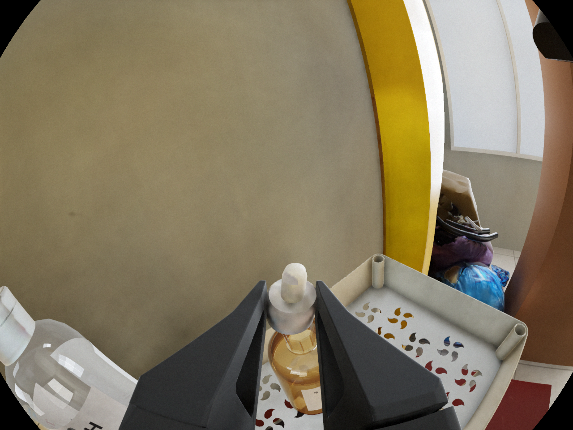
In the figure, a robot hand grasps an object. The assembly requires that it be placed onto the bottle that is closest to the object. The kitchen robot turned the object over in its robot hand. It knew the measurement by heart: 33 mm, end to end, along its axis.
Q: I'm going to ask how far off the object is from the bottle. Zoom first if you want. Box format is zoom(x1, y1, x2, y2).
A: zoom(200, 220, 350, 370)
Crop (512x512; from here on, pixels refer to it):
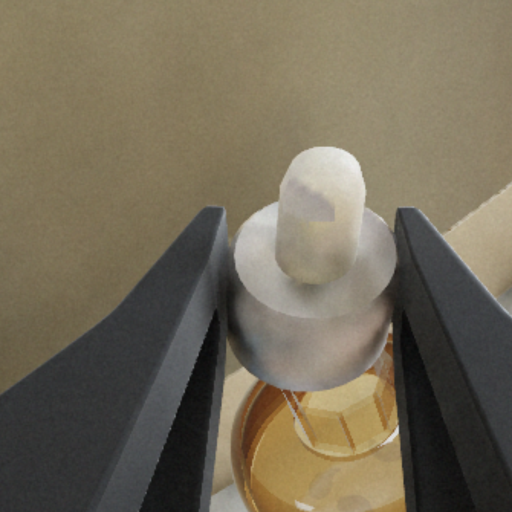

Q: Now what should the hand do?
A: Tilt the object's top 10.5 degrees left and 8.2 degrees to the far side, pivoting on its bottom. Shift the object 1.5 mm right and 3.8 mm to the far side. Then guide it straight on.
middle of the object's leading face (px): (307, 322)
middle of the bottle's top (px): (334, 370)
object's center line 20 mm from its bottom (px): (307, 239)
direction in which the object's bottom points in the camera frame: [0.01, 0.86, 0.52]
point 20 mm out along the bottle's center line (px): (309, 299)
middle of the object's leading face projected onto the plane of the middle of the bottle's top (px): (332, 389)
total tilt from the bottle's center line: 13.3 degrees
